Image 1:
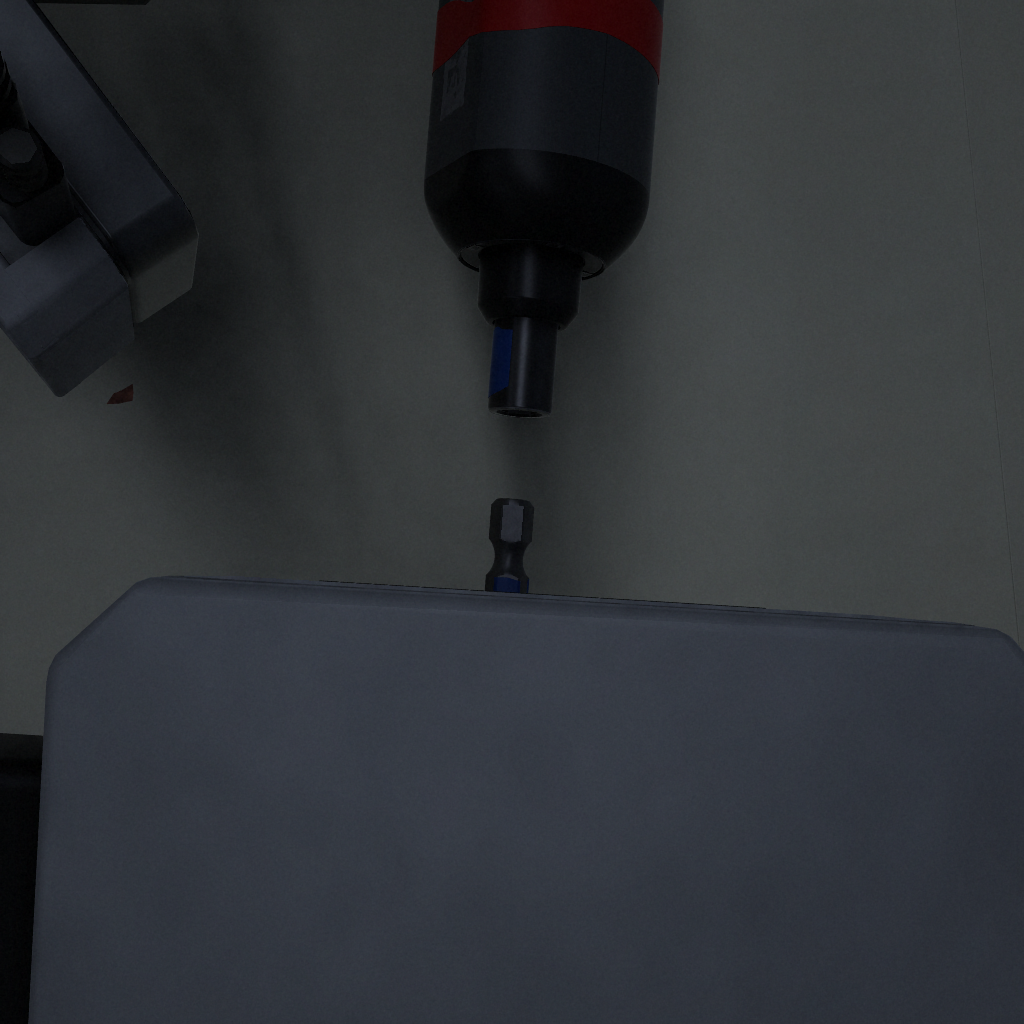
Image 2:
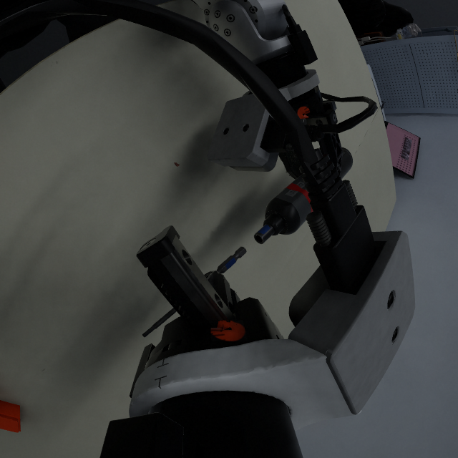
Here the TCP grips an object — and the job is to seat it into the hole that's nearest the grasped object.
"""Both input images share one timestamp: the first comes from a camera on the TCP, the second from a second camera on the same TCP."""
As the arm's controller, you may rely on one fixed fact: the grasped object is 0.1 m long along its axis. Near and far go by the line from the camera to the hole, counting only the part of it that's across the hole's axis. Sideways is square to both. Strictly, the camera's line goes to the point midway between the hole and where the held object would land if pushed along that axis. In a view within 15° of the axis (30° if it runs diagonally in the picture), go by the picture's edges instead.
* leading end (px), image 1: (513, 499)
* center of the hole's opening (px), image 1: (519, 413)
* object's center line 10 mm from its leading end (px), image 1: (508, 560)
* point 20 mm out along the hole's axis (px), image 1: (509, 537)
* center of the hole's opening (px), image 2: (258, 239)
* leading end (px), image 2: (244, 249)
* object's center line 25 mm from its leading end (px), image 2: (221, 269)
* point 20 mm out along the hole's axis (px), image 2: (242, 254)
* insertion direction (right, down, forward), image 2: [0.69, -0.56, 0.47]
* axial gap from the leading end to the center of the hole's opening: 14 mm
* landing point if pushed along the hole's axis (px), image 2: (254, 239)
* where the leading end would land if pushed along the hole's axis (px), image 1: (519, 417)
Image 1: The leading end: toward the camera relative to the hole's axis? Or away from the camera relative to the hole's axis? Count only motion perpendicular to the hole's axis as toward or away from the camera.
away
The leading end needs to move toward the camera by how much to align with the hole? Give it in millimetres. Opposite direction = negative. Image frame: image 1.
5
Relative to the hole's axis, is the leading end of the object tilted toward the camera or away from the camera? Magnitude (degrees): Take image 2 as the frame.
1 degree toward
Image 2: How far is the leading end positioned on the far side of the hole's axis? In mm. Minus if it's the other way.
5
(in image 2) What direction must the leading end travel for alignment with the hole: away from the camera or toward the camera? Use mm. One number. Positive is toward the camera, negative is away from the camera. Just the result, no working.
5
